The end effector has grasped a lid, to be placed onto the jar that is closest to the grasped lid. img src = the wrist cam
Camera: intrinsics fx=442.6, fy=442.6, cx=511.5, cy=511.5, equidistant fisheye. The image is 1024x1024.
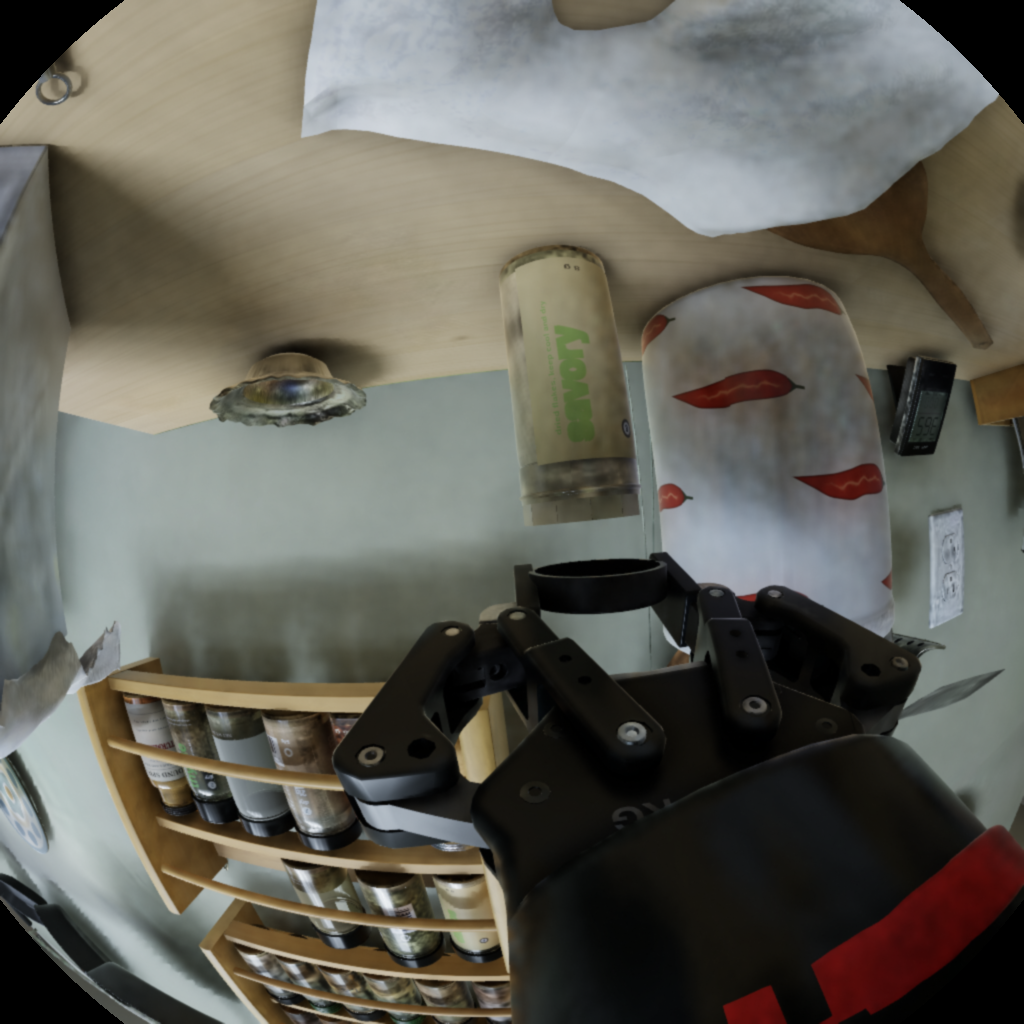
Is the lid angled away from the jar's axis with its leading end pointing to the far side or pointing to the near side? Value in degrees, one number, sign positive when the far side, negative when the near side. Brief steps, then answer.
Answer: Leading end at (597, 566)
10 mm back along its center line: (598, 594)
If it were straight, that would be at (599, 594)
The difference has a component of 0.0 px to the far side
At about 0.5 px/mm, that's 0.0 / 0.5 = 0.0 mm
Its tail end leans asin(0.0 / 10) = 0° that way
Answer: 0

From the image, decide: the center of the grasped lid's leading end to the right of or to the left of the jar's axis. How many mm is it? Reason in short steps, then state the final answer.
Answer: Leading end at (597, 566), jar at (583, 520)
Gap along the axis ≈ 17.1 mm
Pushed straight on, it lands at (593, 519)
Its miss has a component of 9.8 px right
Scale that way ≈ 2.71 px/mm
Offset = 9.8 / 2.71 = 3.6 mm
Answer: right, 3.6 mm

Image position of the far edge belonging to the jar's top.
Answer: (583, 519)

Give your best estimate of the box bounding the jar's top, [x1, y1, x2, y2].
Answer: [525, 514, 640, 526]
